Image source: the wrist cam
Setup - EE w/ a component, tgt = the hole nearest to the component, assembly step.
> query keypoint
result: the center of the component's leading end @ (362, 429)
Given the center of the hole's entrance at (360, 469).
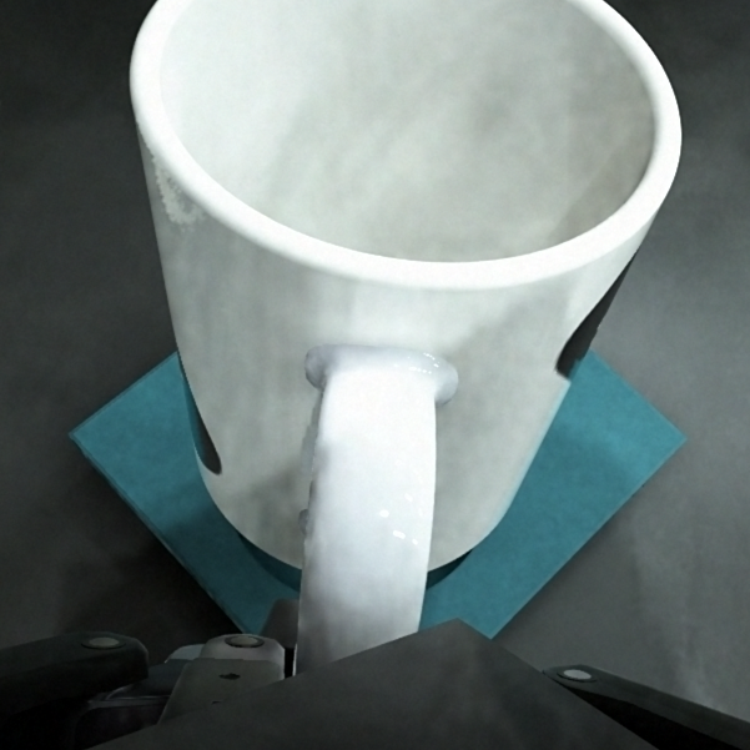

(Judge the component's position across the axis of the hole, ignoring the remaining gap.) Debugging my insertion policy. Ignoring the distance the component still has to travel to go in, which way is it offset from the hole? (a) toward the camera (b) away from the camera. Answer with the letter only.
a
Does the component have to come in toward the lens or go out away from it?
out
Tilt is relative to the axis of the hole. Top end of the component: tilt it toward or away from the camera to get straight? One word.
toward
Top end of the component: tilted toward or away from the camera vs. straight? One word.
away
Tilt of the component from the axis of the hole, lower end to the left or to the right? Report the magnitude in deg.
left, 1°
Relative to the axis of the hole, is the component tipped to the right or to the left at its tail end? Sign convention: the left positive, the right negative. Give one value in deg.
-1
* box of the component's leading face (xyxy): [194, 302, 523, 583]
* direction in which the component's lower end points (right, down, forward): [-0.12, 0.53, 0.84]
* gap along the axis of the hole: 54.2 mm
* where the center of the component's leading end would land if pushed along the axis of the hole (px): (356, 490)
